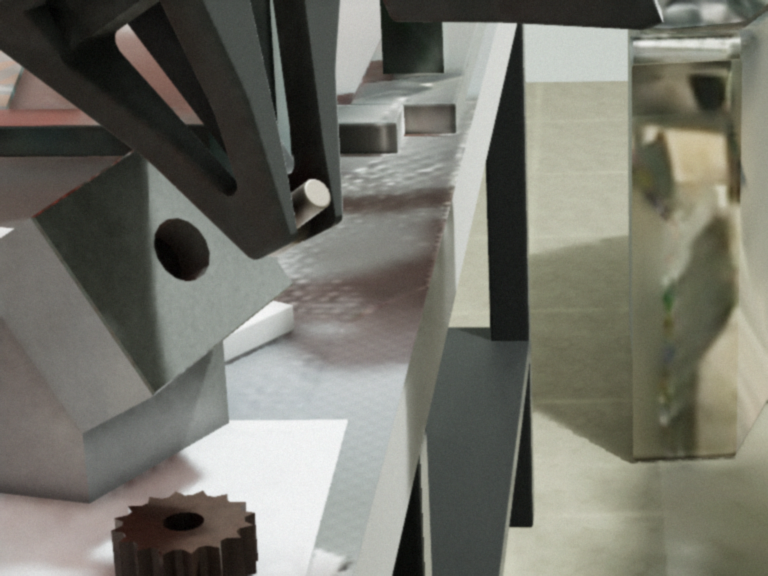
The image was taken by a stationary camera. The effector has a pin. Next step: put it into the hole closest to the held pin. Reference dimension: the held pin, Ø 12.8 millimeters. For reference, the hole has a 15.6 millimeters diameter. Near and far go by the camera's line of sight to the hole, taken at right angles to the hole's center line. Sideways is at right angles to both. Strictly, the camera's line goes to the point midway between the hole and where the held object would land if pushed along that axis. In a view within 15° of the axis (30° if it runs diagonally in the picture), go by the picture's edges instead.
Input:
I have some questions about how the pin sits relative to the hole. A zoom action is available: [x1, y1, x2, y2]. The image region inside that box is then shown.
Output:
[100, 120, 370, 390]
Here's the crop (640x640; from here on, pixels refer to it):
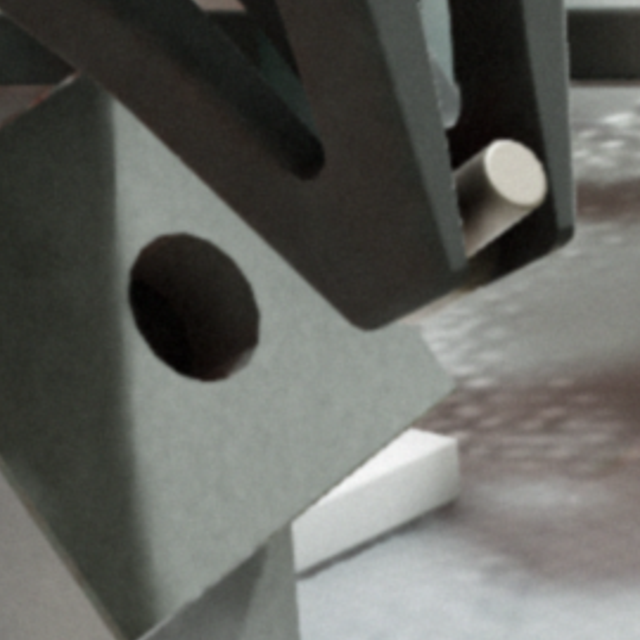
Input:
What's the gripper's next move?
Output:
Tilt the pin's back end 5 deg down in the image, pivoting on its leading end. Move the pin 6 mm up in the image and 6 mm farther from the camera. Then slide it straight in.
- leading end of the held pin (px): (395, 263)
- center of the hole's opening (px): (194, 307)
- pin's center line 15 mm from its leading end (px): (487, 195)
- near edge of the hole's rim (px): (141, 338)
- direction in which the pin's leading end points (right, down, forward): [-0.59, 0.40, 0.70]
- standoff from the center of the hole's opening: 35 mm
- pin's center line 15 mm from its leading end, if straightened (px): (493, 207)
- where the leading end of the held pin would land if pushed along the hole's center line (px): (185, 386)
